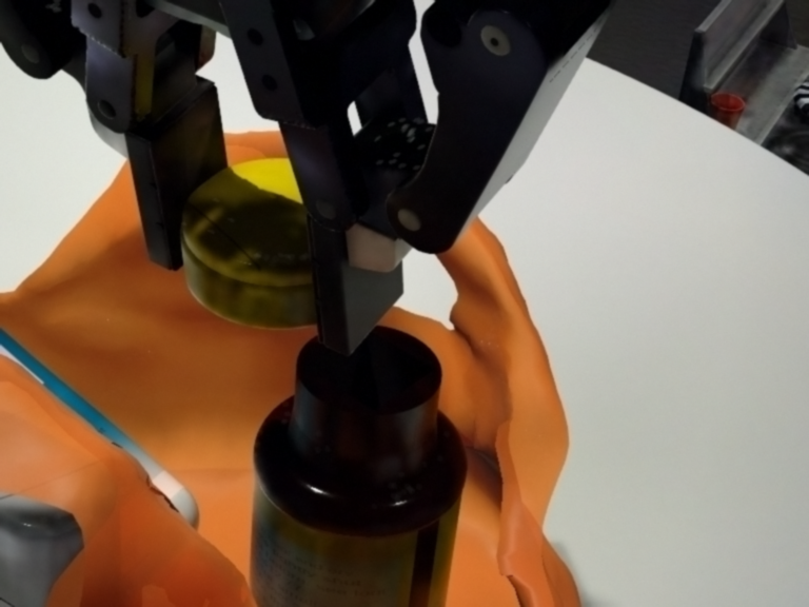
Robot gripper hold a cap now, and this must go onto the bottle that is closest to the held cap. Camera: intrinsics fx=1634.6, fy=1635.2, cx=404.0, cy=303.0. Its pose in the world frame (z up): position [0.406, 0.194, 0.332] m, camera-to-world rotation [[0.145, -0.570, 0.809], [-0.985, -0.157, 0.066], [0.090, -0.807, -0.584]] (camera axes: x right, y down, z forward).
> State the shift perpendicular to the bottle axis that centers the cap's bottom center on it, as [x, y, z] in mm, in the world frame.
[9.5, -19.8, 0.0]

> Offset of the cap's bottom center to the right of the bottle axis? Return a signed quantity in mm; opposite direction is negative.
-20.9

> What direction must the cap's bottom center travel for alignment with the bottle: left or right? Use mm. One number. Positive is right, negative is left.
20.9

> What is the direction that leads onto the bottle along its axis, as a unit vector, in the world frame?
[0.00, 0.00, -1.00]

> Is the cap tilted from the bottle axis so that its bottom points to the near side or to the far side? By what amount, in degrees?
3.3 deg to the far side

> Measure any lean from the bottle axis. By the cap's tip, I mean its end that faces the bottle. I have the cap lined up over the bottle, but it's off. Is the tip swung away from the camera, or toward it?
Away from the camera.

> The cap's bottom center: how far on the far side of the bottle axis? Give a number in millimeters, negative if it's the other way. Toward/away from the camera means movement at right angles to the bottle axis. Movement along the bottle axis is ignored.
-6.7

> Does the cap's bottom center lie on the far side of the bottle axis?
No

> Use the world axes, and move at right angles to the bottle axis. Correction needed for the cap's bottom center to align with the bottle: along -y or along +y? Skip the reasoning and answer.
-y

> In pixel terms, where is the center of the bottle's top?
(369, 368)

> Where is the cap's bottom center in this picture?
(280, 268)

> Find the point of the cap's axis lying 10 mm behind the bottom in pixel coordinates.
(280, 229)

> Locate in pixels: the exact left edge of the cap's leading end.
(184, 263)

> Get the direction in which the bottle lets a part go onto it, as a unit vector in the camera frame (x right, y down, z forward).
[-0.09, 0.81, 0.58]

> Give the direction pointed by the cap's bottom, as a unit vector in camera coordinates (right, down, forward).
[-0.05, 0.77, 0.63]

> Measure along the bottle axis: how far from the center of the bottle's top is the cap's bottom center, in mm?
30.0 mm

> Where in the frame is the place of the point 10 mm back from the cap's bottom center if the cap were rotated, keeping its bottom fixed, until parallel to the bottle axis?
(282, 228)

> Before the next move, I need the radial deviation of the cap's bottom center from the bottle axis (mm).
21.9
